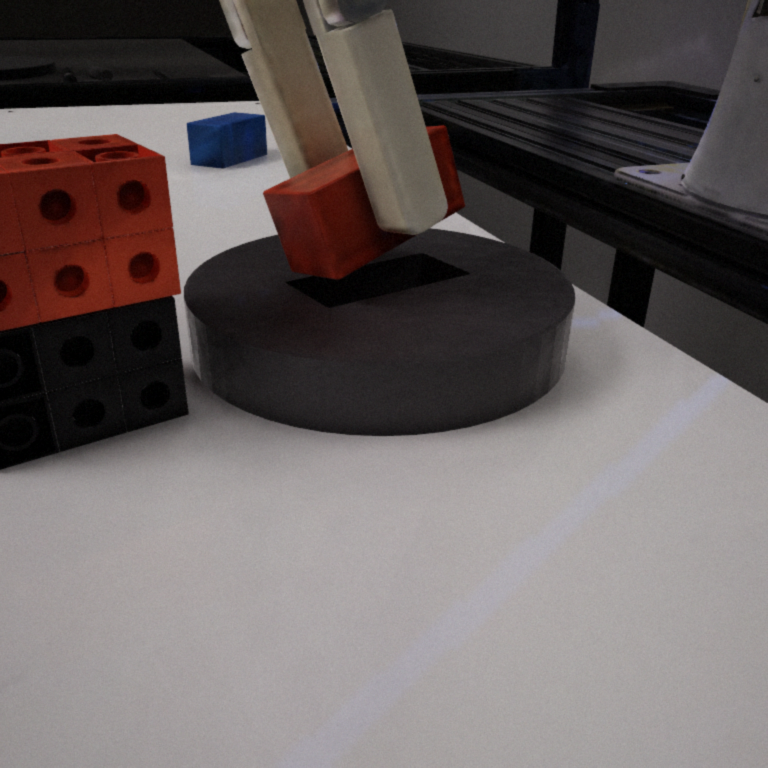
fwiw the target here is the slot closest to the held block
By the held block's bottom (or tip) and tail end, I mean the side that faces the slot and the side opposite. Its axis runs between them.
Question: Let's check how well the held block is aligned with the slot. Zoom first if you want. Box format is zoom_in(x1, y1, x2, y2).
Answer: zoom_in(220, 100, 560, 440)
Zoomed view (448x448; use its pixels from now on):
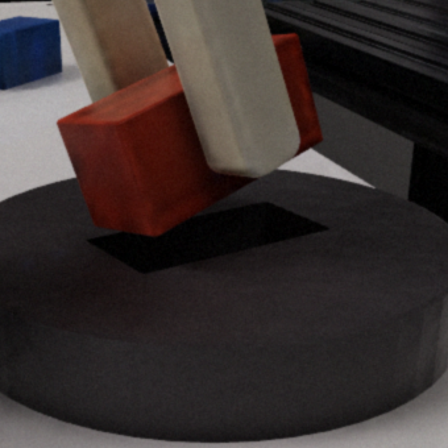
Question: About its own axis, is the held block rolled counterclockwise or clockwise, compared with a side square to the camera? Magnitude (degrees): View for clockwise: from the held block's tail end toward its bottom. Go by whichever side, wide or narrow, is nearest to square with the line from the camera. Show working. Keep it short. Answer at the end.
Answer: Across its bottom, its midline runs from (123, 233) to (289, 139)
Square to the camera, that would run from (103, 217) to (319, 149)
So it's rolled about 35° counterclockwise
=> counterclockwise, 35°
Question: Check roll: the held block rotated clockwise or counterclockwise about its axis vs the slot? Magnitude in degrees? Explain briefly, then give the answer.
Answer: Across its bottom, its midline runs from (123, 233) to (289, 139)
Matched to the slot, that would run from (117, 231) to (296, 139)
So it's rolled about 5° counterclockwise
=> counterclockwise, 5°
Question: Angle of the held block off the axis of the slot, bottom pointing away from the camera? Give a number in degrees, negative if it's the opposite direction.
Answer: 1
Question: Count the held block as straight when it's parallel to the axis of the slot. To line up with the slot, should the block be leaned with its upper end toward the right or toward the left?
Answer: Its upper end should be leaned toward the right.
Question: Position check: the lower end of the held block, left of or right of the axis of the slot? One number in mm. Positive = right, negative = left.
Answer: -0.1
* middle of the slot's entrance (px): (210, 234)
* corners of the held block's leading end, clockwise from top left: (93, 227), (256, 137), (325, 140), (155, 239)
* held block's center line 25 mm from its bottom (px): (182, 92)
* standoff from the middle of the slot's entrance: 14.1 mm
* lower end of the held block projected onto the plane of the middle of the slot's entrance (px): (210, 233)
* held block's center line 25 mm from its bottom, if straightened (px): (211, 87)
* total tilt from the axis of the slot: 17°
